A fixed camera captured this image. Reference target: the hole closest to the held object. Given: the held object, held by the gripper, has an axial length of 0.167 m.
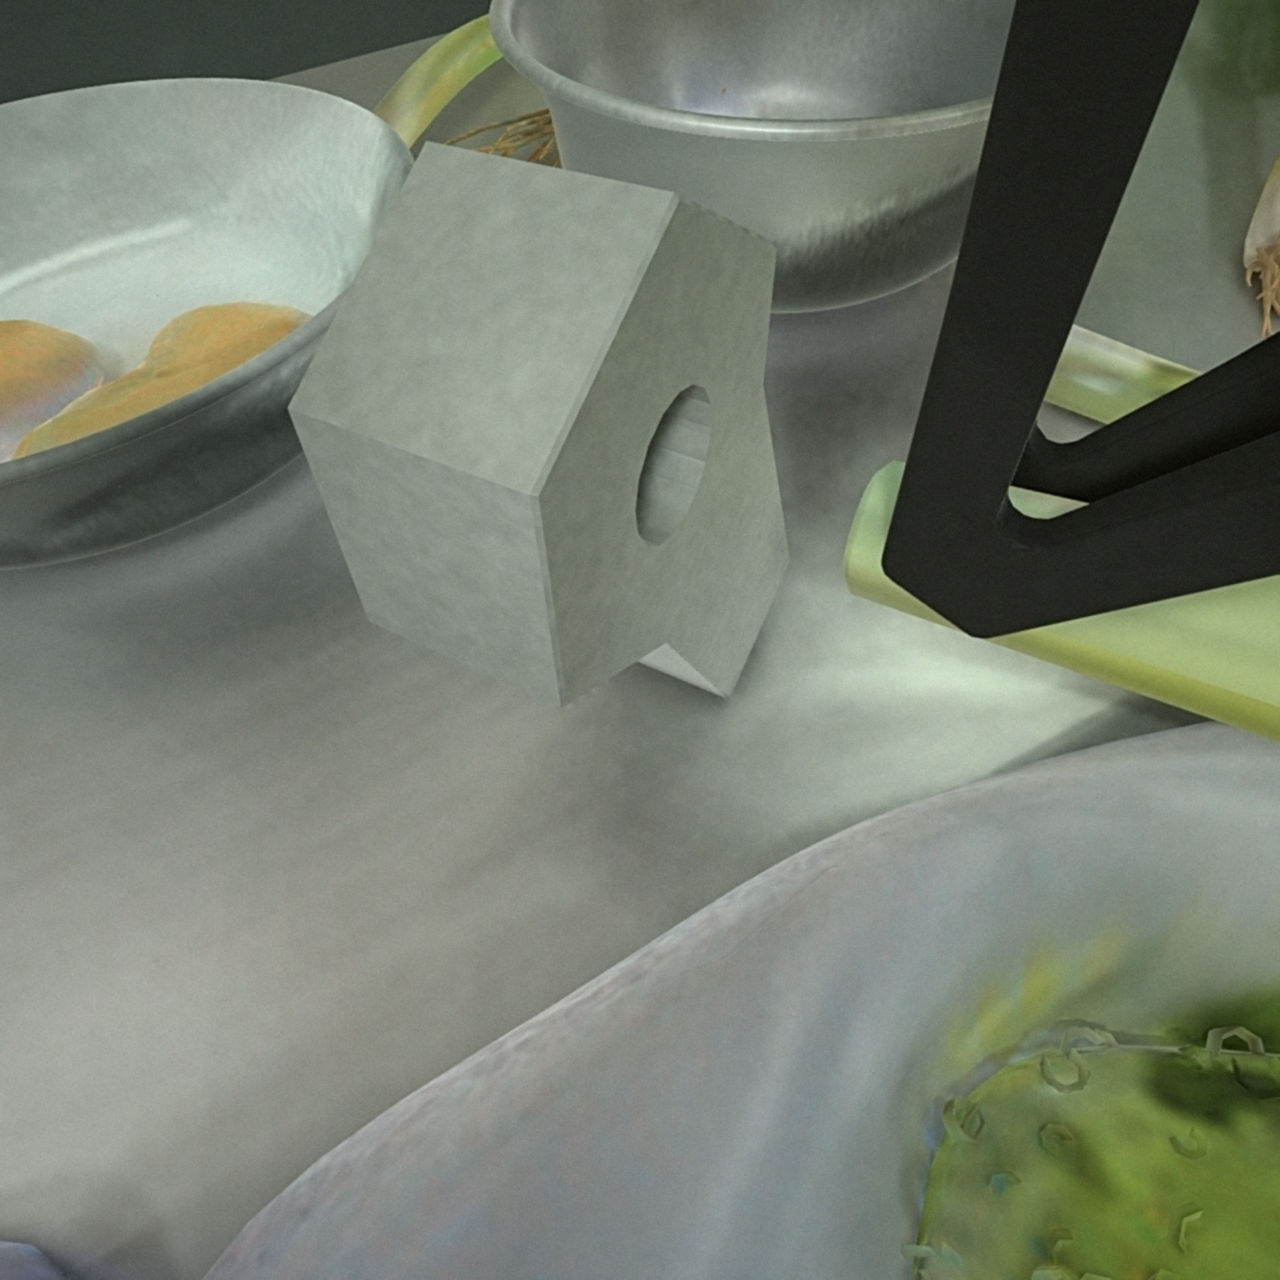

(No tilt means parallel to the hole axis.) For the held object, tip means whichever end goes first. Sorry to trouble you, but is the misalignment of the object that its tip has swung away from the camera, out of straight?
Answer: No
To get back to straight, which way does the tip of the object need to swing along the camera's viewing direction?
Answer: Away from the camera
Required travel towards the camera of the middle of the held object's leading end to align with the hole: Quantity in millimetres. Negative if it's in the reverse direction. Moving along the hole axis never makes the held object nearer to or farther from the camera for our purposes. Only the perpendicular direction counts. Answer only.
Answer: -2.1
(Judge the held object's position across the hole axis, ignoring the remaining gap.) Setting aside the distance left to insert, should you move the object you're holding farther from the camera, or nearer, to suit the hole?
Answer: Farther
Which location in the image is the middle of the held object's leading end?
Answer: (859, 519)
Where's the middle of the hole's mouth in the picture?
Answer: (675, 468)
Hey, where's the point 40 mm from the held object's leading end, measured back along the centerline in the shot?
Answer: (1217, 637)
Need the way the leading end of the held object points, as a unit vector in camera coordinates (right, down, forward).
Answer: [-0.88, -0.36, 0.30]
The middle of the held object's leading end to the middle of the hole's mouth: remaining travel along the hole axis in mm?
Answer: 25.6 mm
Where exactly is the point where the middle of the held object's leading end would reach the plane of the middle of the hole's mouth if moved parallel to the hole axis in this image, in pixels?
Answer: (672, 459)
